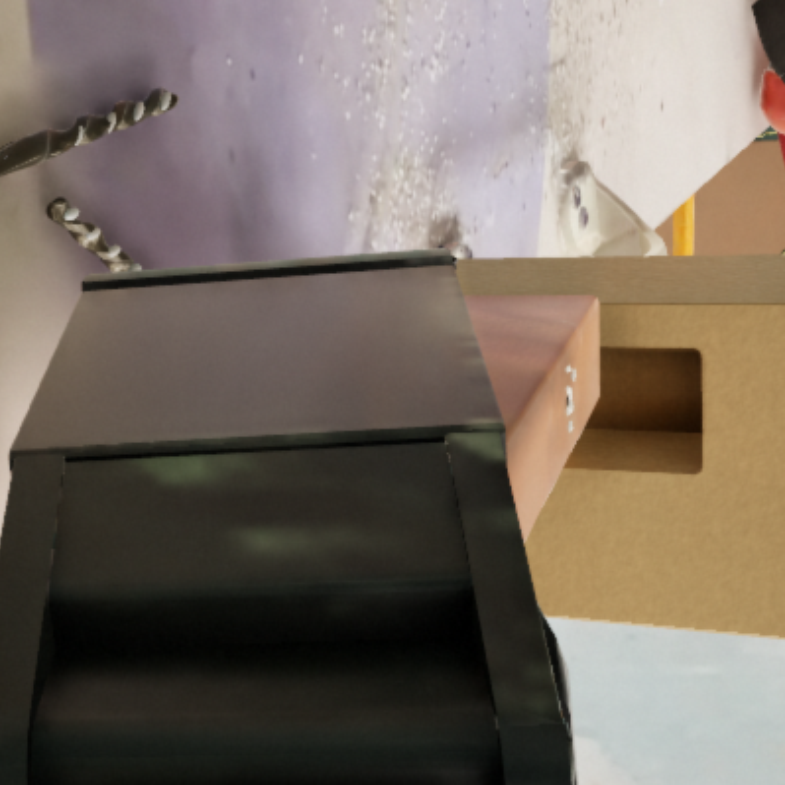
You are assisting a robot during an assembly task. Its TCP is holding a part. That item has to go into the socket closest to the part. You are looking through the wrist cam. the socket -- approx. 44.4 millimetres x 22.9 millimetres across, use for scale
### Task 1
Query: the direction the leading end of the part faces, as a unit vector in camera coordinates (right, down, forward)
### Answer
[0.37, -0.31, 0.88]

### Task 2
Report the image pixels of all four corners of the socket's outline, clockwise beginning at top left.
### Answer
(452, 344), (701, 348), (703, 474), (459, 462)

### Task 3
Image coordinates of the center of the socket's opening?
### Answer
(574, 408)

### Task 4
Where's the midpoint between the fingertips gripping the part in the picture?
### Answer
(291, 642)

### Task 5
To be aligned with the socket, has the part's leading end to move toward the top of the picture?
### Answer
No

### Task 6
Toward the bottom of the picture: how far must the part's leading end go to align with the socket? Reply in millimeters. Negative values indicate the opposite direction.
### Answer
13.5

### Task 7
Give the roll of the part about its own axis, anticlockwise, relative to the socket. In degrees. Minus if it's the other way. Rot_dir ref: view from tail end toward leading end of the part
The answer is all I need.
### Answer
-1

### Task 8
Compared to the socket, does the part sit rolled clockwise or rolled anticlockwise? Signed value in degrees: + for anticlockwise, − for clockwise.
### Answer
-1

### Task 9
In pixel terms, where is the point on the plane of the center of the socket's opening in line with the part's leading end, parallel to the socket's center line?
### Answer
(507, 326)

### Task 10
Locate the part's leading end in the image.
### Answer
(480, 348)

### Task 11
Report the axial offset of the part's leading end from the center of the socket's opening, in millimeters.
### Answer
15.6 mm
